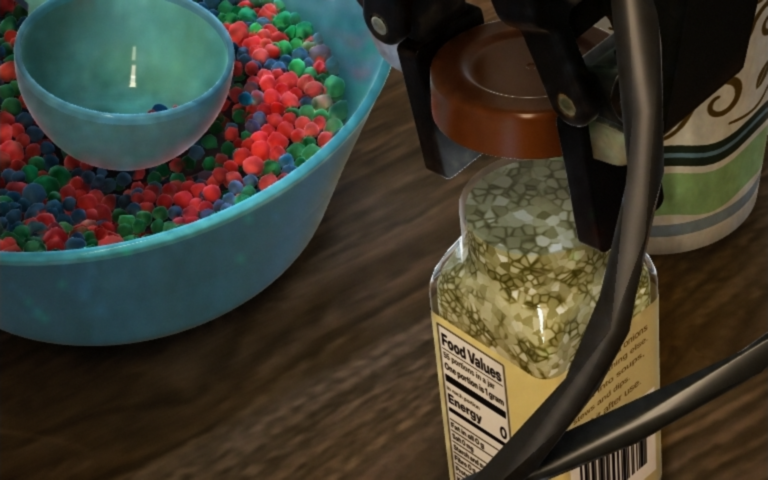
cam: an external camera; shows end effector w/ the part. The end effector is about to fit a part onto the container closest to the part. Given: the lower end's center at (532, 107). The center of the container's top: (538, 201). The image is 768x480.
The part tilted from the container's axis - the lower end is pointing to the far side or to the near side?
near side
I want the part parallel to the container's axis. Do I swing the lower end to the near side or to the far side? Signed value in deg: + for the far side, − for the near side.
8
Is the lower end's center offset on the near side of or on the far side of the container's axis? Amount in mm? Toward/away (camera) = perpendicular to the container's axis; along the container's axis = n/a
near side, 1.2 mm
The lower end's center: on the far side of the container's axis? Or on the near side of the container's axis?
near side
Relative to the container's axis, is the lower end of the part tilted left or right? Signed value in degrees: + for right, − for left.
-2
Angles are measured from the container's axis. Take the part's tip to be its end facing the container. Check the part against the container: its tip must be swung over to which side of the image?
Right
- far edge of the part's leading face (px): (528, 57)
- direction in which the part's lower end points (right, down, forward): [0.06, 0.83, 0.56]
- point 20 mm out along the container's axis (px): (533, 135)
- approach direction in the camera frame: [0.10, 0.73, 0.67]
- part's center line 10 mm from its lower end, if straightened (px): (530, 72)
